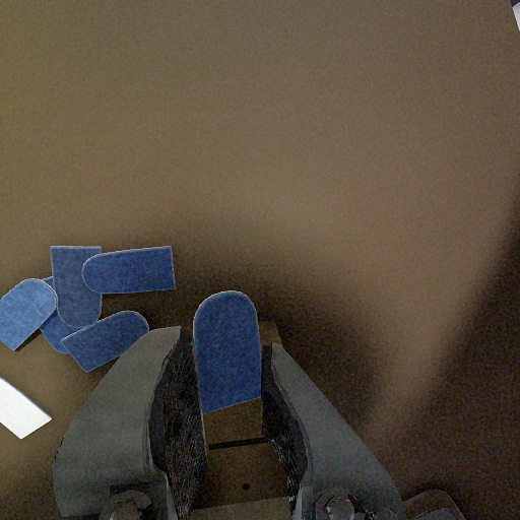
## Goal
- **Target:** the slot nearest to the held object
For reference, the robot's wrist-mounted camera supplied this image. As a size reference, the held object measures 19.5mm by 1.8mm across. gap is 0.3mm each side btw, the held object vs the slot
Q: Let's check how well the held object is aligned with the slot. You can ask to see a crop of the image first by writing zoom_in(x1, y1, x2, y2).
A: zoom_in(70, 200, 370, 500)
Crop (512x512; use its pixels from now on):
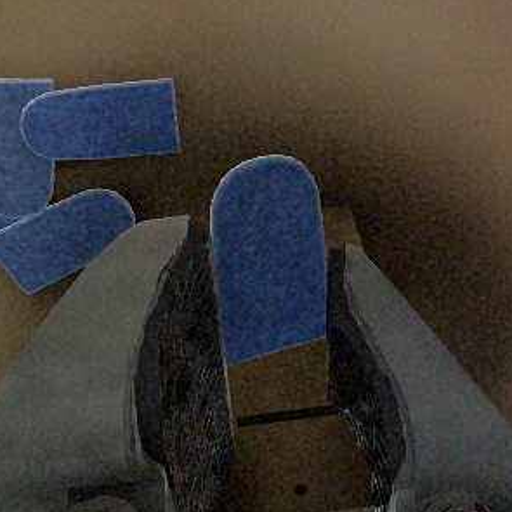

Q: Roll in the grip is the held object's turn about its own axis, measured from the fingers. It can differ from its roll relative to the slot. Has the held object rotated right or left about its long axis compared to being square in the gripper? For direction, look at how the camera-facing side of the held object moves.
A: Right

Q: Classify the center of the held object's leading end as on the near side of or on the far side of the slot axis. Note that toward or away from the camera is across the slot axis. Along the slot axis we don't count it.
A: Near side

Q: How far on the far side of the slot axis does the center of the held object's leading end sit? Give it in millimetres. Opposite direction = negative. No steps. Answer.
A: -2.3

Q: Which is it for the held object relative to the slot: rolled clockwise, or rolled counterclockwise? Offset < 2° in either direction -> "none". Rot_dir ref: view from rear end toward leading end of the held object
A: Counterclockwise

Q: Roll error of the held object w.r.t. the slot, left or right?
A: Right

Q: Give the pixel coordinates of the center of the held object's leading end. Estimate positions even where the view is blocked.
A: (277, 348)

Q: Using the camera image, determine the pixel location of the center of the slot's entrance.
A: (291, 415)

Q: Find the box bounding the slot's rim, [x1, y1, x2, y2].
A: [235, 403, 346, 427]

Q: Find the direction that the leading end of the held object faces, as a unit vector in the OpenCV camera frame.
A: [0.04, 0.92, 0.40]

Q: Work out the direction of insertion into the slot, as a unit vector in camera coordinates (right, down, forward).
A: [0.05, 0.92, 0.40]

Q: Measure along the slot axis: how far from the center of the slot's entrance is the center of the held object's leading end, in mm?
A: 17.4 mm

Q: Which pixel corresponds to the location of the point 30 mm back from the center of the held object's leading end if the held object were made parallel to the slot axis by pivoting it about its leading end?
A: (263, 197)

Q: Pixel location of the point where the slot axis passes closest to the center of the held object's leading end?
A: (285, 339)

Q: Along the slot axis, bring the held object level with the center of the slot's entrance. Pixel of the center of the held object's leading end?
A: (283, 425)

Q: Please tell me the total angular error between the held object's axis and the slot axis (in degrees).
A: 0°
